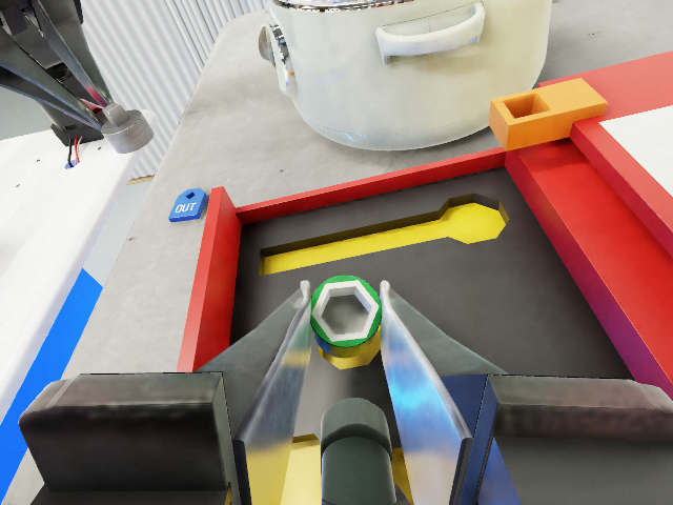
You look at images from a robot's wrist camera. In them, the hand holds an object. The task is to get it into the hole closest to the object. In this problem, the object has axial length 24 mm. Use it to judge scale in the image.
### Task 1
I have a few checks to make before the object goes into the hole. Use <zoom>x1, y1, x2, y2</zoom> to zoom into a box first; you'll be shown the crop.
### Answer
<zoom>280, 230, 430, 380</zoom>
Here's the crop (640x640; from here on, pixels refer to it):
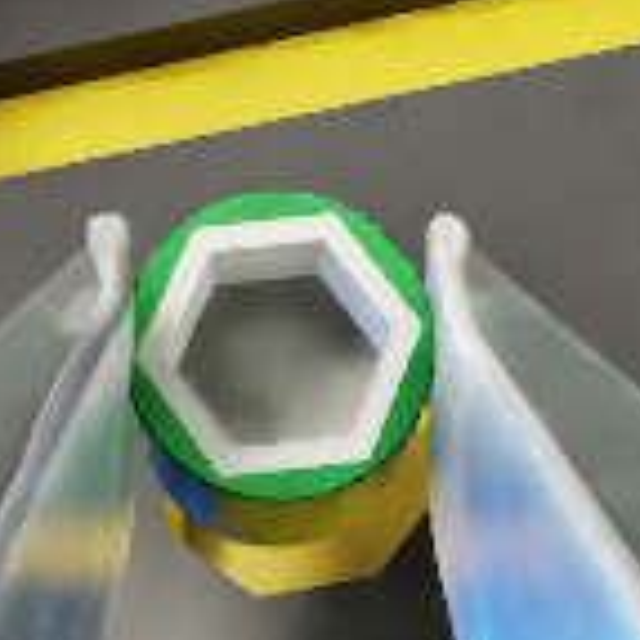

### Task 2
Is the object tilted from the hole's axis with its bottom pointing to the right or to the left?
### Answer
Left

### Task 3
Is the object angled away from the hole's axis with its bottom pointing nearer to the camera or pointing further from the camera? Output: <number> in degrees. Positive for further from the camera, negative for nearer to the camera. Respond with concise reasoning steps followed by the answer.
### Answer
If it were straight, the object would be seen about 32° from end-on
It's seen about 11° from end-on
Its top leans 32 - 11 = 21° nearer to the camera, so its bottom points further from the camera
Final answer: 21

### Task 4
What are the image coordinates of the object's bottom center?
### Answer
(273, 411)

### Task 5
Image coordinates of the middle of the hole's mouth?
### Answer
(300, 454)

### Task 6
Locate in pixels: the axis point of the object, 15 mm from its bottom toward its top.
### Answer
(276, 370)

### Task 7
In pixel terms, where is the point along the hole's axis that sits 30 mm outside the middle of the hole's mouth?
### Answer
(222, 254)

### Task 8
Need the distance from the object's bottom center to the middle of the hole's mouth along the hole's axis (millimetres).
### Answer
8.2

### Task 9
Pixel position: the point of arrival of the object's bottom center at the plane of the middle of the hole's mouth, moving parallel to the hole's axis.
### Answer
(292, 459)

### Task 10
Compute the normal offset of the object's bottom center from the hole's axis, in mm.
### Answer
0.8

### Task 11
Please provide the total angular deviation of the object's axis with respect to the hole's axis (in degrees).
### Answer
23
